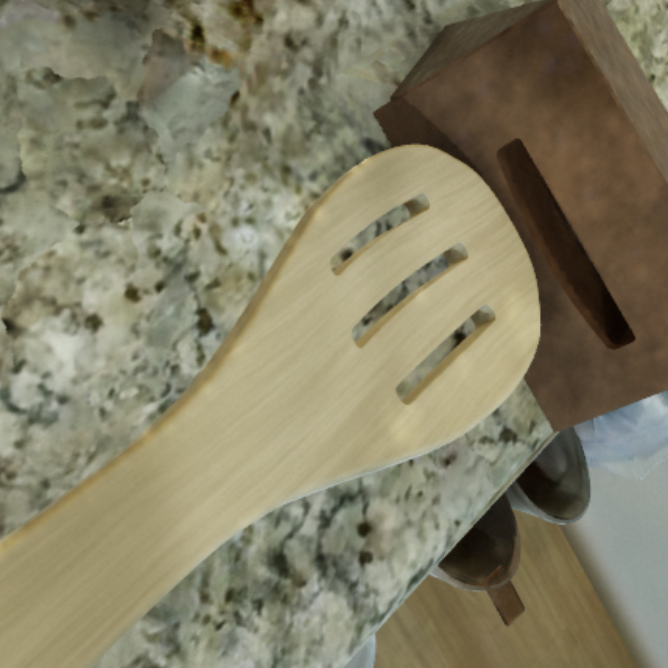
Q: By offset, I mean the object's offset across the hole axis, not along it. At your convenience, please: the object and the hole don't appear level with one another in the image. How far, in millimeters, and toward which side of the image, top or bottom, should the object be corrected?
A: Toward the bottom, 4 mm
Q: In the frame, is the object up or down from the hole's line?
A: It's up from the line in the frame.
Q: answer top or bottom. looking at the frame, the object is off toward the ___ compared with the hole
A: top
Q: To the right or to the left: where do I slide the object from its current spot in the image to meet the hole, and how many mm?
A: To the right, 15 mm
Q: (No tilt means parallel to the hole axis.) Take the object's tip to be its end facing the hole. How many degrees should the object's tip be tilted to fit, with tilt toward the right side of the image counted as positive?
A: -2°
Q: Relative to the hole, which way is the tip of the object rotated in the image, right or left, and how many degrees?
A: Right, 2 degrees
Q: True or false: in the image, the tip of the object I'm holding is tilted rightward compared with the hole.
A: True
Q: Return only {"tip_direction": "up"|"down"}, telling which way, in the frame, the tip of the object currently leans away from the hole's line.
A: {"tip_direction": "up"}
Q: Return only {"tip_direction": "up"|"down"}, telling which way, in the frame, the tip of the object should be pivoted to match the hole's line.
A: {"tip_direction": "down"}
